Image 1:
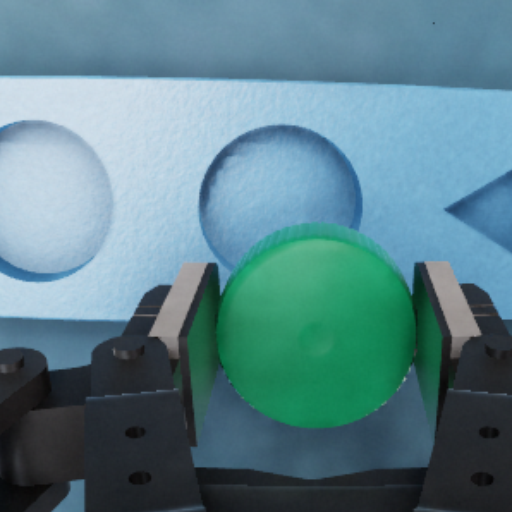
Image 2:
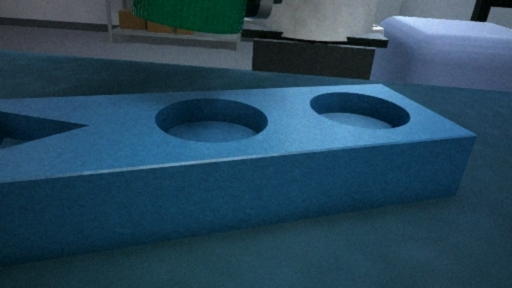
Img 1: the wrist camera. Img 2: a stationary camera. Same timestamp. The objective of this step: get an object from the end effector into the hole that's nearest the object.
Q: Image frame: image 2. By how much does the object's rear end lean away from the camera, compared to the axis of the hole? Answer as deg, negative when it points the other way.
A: 1

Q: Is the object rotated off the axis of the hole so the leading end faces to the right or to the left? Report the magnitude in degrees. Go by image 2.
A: left, 7°

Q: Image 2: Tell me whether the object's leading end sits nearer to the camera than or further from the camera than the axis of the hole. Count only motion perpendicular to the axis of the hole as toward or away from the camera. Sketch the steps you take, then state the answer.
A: Leading end at (188, 20), hole at (212, 117)
Gap along the axis ≈ 32.5 mm
Pushed straight in, it lands at (189, 100)
Its miss has a component of 16.5 px further from the camera
Scale that way ≈ 0.92 px/mm
Offset = 16.5 / 0.92 = 17.9 mm
So: further
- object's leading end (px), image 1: (316, 315)
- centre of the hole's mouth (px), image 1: (281, 207)
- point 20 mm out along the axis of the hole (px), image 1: (288, 219)
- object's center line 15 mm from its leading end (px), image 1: (316, 335)
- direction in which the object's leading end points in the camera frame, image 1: [0.01, -0.09, 1.00]
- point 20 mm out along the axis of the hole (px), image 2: (213, 66)
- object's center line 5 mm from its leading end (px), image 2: (190, 7)
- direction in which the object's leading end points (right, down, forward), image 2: [-0.19, 0.89, 0.41]
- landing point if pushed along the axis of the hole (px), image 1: (300, 280)
